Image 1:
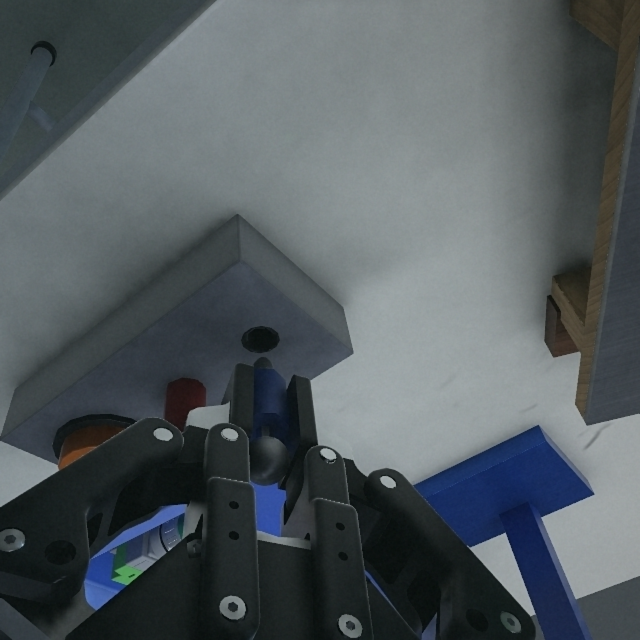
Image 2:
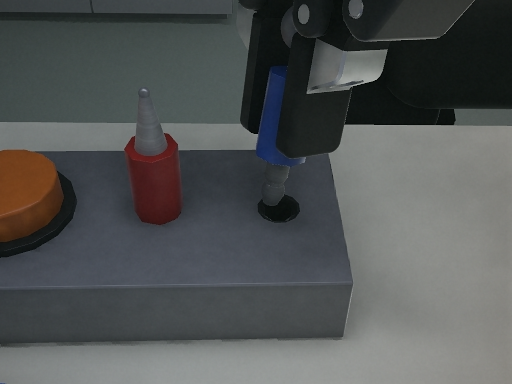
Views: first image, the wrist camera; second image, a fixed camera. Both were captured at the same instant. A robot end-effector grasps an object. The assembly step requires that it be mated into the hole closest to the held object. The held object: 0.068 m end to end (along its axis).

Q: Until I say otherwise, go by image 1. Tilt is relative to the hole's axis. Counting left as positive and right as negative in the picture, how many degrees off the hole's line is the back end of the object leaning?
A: 2°
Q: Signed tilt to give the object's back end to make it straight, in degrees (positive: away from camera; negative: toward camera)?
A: +17°
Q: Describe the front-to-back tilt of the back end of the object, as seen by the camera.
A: Leaning toward the camera
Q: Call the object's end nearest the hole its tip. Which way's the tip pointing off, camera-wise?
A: Away from the camera.
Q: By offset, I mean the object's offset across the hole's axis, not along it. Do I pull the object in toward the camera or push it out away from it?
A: Pull it in toward the camera, 5.8 mm.
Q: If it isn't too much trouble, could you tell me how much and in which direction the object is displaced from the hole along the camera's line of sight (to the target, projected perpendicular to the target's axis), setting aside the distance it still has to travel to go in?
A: 5.8 mm away from the camera
